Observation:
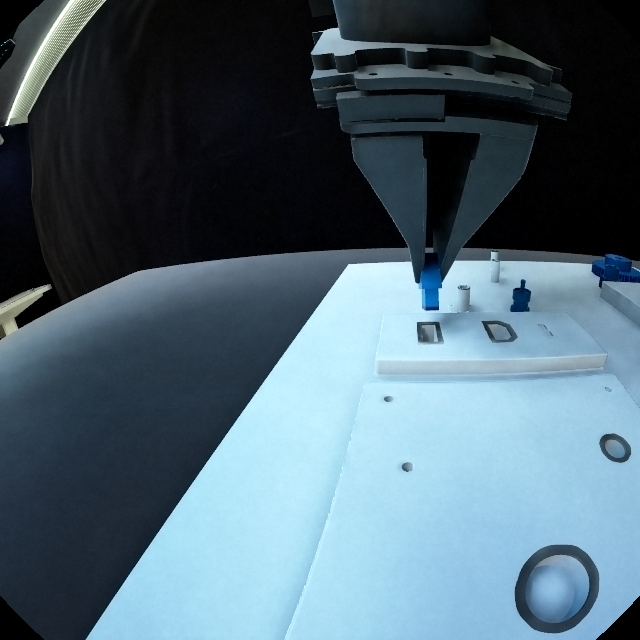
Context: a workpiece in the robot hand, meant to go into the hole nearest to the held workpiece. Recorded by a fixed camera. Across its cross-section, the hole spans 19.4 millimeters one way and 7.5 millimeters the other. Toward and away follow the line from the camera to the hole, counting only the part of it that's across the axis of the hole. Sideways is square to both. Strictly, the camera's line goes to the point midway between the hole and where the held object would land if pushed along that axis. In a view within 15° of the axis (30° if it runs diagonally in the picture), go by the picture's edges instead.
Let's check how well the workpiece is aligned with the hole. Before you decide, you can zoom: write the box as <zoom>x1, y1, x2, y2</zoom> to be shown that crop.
<zoom>370, 220, 510, 360</zoom>
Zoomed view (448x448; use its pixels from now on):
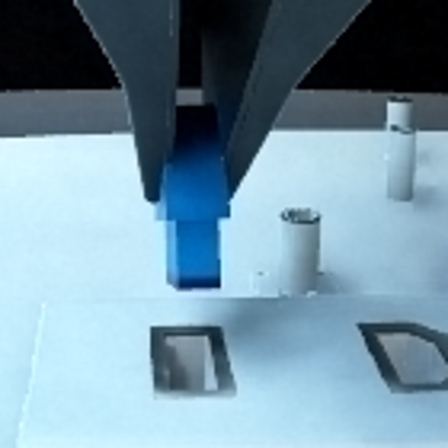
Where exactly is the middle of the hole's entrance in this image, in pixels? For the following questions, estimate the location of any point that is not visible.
(190, 358)
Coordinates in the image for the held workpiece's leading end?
(192, 285)
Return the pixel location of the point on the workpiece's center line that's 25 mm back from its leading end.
(185, 119)
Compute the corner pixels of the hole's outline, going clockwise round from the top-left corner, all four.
(163, 331), (208, 331), (219, 389), (168, 389)
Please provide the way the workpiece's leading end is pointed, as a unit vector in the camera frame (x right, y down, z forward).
[0.05, 0.99, 0.09]
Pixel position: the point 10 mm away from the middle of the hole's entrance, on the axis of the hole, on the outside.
(191, 299)
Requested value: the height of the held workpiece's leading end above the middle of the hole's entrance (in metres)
0.0113 m
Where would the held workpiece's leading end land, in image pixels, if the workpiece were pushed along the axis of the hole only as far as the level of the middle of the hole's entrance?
(190, 352)
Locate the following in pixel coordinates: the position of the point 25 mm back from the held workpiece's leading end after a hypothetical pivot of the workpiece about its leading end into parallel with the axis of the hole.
(190, 122)
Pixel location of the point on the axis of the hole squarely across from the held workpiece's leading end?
(191, 291)
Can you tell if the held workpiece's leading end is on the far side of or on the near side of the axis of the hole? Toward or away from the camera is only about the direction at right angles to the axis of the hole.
far side
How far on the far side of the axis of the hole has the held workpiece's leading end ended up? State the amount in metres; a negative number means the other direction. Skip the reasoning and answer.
0.0021
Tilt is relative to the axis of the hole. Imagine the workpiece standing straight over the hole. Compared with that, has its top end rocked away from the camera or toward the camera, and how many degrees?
Away from the camera, 19 degrees.
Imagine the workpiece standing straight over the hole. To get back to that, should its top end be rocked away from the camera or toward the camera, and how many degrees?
Toward the camera, 19 degrees.
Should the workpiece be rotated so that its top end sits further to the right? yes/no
yes
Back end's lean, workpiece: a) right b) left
b
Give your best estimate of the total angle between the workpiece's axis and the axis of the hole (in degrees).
19°
